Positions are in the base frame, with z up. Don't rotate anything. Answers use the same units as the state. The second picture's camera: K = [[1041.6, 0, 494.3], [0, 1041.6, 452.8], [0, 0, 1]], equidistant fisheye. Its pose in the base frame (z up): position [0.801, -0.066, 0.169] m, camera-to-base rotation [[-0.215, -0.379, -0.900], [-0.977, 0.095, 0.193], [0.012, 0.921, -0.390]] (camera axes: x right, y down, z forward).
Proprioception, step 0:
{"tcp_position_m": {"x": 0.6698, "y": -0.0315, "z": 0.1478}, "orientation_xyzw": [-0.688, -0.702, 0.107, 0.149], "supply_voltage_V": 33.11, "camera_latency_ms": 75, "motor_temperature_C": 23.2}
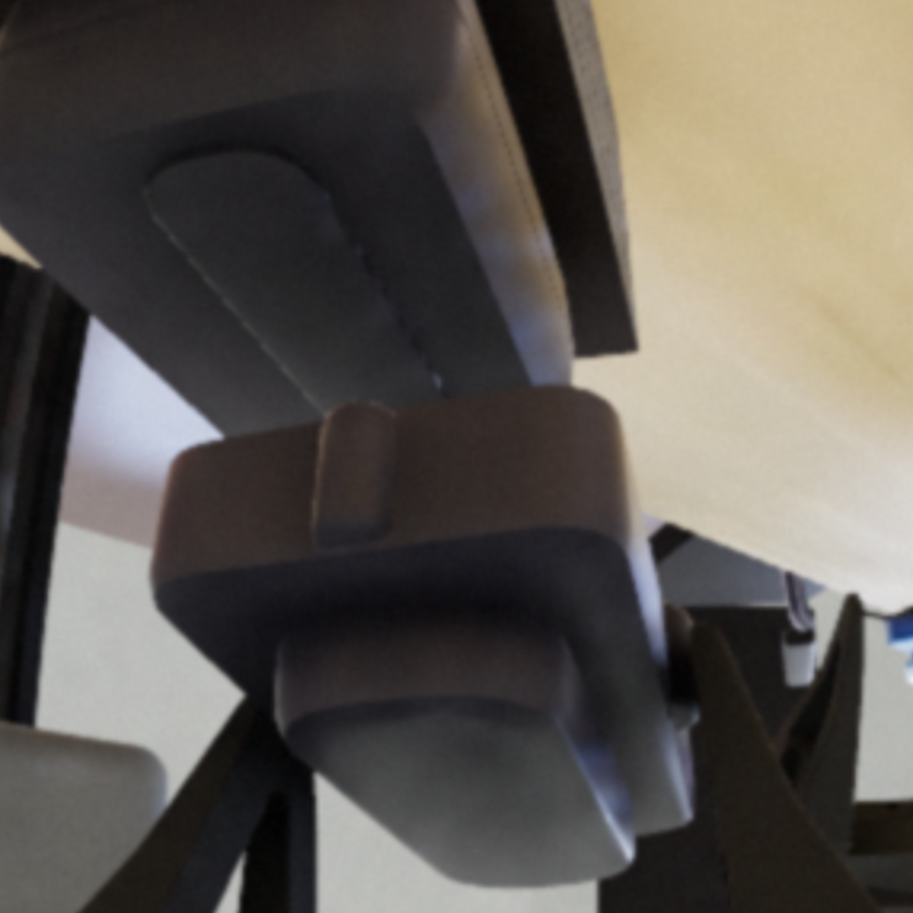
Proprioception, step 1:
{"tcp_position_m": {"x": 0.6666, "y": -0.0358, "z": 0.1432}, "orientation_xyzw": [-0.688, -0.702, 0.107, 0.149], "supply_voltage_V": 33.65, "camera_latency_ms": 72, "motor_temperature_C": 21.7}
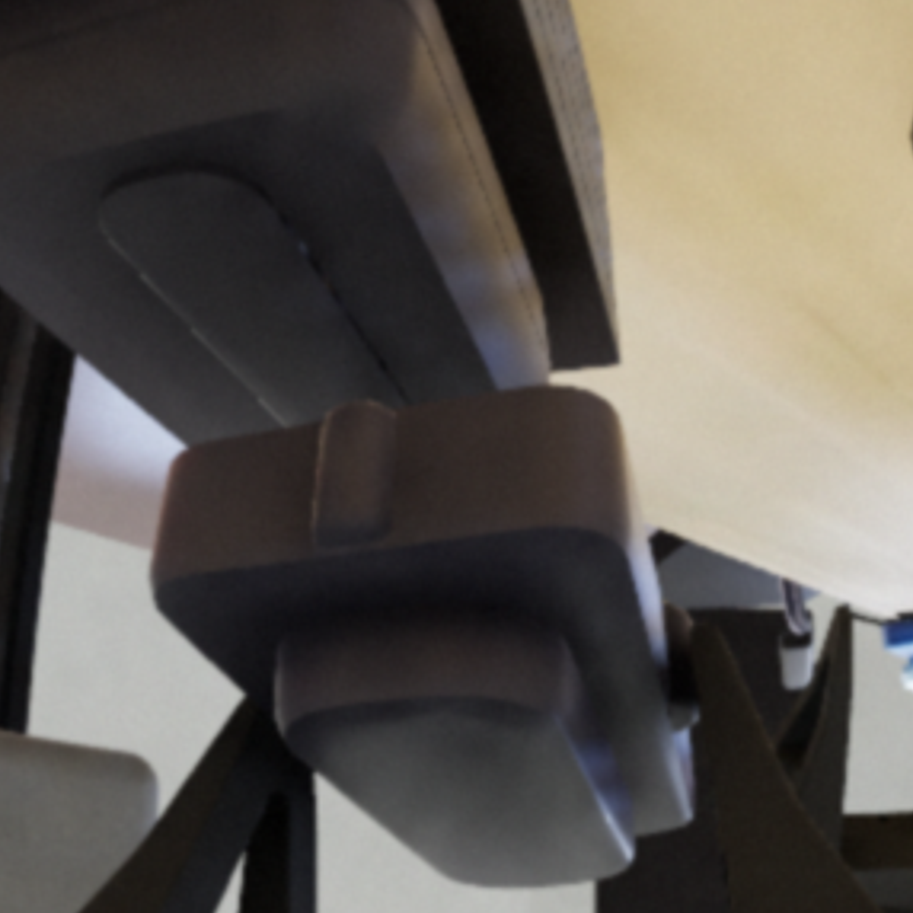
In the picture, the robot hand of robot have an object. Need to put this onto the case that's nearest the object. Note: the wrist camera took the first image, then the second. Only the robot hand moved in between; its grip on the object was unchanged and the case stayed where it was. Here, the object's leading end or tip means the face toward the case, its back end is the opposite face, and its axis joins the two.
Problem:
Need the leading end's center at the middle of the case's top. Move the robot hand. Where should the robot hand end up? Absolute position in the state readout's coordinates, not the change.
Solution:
{"x": 0.6729, "y": -0.0091, "z": 0.1022}
